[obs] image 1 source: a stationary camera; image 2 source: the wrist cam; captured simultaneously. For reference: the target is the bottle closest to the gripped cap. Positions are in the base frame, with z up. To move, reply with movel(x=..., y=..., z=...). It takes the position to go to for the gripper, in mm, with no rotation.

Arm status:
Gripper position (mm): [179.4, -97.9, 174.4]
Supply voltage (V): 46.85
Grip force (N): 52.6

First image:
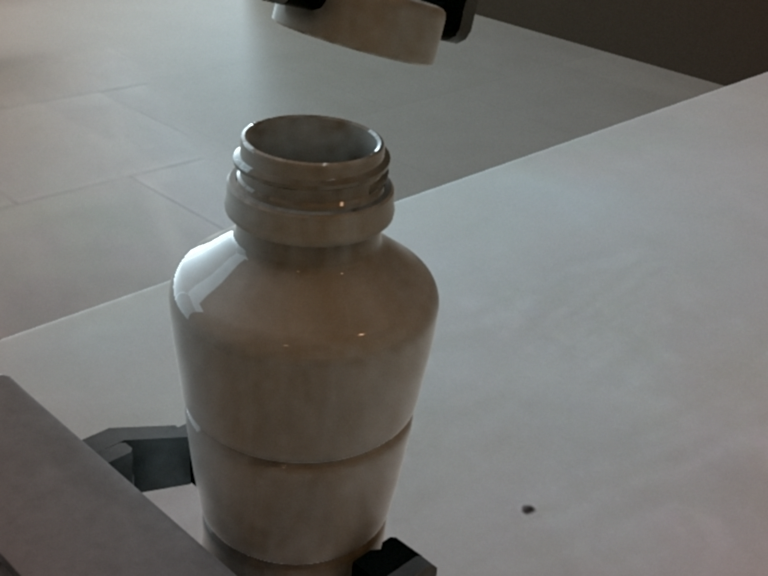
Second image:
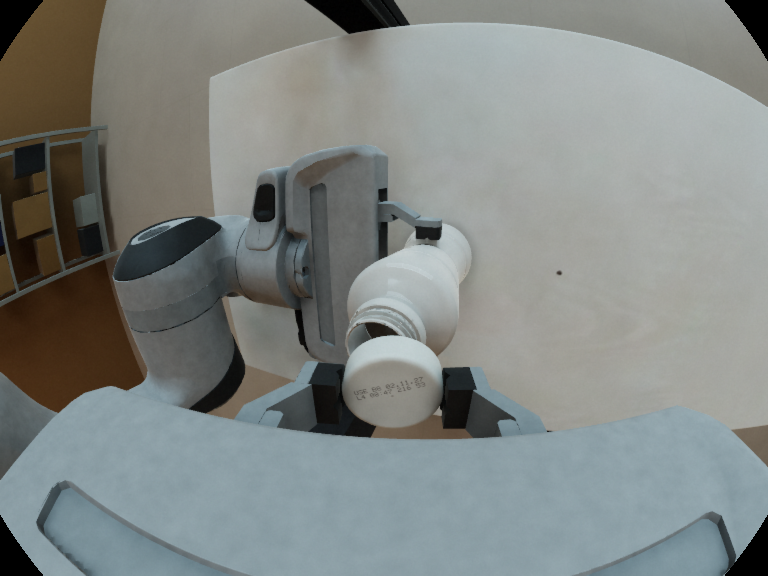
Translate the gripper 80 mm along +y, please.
movel(x=179.4, y=-17.9, z=174.4)
